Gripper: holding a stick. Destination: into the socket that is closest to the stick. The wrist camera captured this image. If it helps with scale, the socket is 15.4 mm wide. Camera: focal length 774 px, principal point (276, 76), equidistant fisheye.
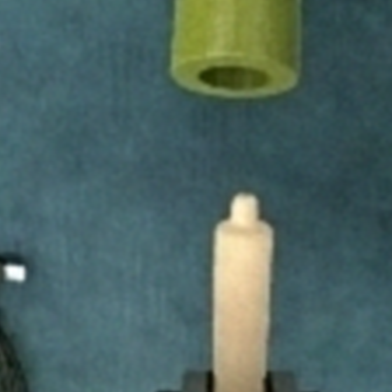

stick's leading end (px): (245, 196)
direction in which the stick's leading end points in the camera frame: [0.05, -0.98, -0.17]
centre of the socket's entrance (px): (234, 78)

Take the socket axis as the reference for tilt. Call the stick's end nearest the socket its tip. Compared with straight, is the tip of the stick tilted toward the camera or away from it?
The tip is tilted 28.9° toward the camera.

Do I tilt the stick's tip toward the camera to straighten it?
No.

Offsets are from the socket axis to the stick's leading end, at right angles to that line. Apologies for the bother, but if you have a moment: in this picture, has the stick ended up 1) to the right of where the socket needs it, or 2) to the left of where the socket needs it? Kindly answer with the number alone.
1

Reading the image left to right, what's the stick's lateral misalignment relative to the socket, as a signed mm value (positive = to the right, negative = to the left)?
+3.0 mm
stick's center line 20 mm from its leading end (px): (241, 290)

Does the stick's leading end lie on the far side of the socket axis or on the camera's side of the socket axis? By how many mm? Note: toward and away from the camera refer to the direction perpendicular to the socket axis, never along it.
Unclear from this view: probably between 7.0 mm to the camera's side and 3.0 mm to the far side. I'd look again from closer, or from another side.

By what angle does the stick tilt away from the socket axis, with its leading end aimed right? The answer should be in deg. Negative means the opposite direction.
-0.3
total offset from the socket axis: 6.3 mm
